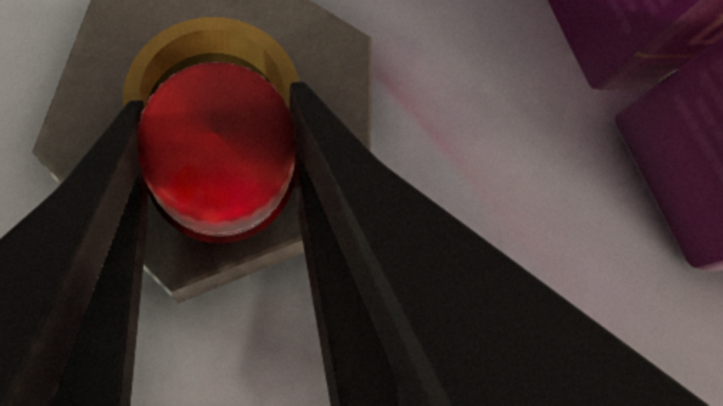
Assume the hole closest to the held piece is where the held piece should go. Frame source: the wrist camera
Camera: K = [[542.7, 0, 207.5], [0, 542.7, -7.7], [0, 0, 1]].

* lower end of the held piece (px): [219, 160]
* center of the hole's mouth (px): [211, 90]
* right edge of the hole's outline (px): [283, 86]
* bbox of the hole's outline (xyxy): [139, 29, 283, 162]
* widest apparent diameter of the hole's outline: 145 px
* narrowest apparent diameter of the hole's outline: 132 px
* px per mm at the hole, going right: 4.0
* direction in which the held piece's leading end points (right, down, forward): [0.04, 0.49, 0.87]
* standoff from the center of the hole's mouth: 7 mm
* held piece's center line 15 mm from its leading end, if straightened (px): [218, 133]
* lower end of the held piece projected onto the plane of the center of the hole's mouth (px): [220, 171]
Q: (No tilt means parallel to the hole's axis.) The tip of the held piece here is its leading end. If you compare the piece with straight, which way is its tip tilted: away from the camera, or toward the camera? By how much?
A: Away from the camera, 7 degrees
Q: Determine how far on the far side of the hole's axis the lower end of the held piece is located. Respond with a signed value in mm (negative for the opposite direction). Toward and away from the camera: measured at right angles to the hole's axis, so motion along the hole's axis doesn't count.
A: -20
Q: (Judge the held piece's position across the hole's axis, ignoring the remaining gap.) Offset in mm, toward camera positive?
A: 20 mm
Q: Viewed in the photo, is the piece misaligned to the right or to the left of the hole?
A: Right
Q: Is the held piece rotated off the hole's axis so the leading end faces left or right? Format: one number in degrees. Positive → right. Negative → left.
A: 1
